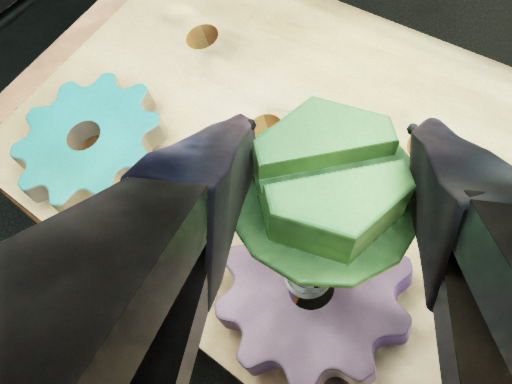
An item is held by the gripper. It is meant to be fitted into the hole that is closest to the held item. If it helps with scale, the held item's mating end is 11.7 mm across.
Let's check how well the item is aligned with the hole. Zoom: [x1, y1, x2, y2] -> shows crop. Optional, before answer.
[200, 170, 380, 350]
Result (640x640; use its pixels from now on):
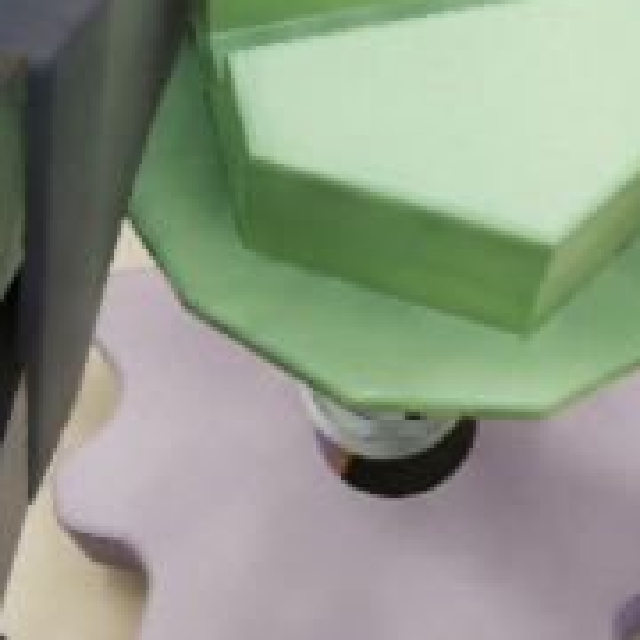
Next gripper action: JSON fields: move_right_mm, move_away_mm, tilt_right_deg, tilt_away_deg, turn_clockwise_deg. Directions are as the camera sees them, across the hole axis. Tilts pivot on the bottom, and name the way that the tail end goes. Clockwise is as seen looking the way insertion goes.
{"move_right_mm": 0.5, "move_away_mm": 0.3, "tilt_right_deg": -10, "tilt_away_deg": 6, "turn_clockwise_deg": 0}
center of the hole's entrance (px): (395, 417)
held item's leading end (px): (375, 384)
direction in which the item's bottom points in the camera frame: [0.01, 0.46, 0.89]
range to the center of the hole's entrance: 15.8 cm
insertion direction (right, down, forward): [0.21, 0.49, 0.85]
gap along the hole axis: 7.9 mm
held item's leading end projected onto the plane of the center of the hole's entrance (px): (389, 423)
